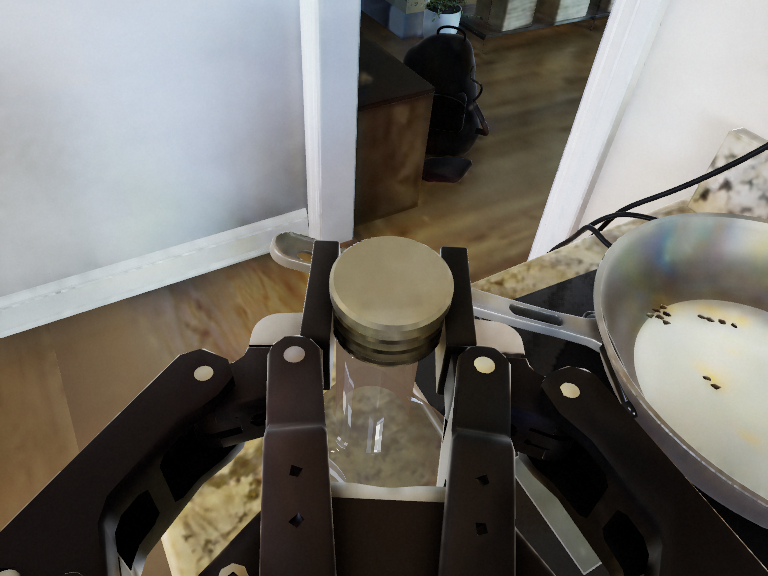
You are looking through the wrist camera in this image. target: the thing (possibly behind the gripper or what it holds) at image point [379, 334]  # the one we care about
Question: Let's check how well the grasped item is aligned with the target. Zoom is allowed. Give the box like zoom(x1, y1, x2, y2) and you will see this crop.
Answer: zoom(280, 210, 510, 440)
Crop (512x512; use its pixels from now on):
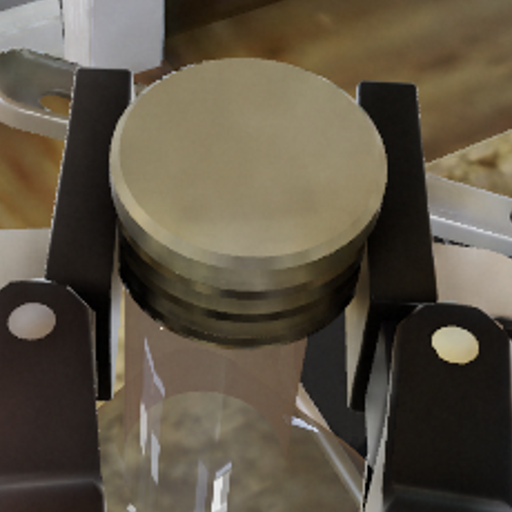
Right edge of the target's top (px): x=317, y=285
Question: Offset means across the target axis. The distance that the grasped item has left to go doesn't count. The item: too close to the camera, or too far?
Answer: Too close
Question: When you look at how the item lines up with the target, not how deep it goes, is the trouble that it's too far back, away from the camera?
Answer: No
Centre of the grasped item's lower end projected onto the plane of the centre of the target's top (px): x=234, y=300
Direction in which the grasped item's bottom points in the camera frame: [-0.06, 0.64, 0.77]
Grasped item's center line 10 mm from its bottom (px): x=245, y=189
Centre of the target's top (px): x=220, y=276
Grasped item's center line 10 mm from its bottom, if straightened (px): x=246, y=184
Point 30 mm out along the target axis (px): x=236, y=105
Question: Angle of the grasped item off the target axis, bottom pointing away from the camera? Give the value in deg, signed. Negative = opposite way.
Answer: 5
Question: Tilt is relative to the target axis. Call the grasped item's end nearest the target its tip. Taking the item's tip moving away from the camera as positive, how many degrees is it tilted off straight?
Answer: 5°
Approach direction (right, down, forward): [-0.07, 0.70, 0.71]
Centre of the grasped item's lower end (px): x=240, y=241
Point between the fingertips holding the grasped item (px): x=243, y=132
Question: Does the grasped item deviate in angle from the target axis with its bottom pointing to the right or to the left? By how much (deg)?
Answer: 0°
